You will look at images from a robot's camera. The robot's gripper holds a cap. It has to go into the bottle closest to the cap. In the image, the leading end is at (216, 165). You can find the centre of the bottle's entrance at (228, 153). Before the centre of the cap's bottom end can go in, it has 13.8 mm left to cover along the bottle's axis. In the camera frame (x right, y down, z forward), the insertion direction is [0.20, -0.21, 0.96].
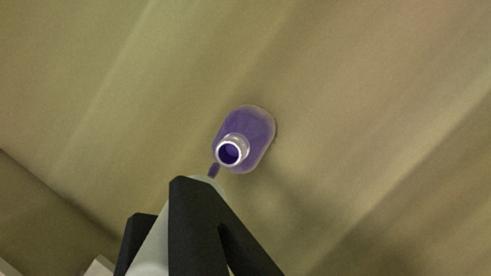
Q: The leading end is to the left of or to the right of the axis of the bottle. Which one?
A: left
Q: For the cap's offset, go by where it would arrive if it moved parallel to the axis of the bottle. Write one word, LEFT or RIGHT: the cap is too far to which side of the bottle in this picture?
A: LEFT
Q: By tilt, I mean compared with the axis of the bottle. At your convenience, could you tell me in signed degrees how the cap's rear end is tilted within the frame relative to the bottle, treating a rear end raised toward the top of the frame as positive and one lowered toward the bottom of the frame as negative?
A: -6°
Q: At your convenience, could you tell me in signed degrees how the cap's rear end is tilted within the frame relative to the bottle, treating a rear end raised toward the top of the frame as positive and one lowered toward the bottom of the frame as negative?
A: -6°
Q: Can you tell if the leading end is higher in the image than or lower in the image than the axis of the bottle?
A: lower
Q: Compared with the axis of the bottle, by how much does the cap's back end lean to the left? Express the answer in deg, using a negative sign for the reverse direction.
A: -5
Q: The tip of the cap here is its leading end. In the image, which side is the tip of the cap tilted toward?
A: Left
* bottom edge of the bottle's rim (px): (228, 164)
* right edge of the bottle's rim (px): (238, 154)
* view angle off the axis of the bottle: 20°
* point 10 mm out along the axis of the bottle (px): (222, 160)
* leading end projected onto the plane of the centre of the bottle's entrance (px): (225, 156)
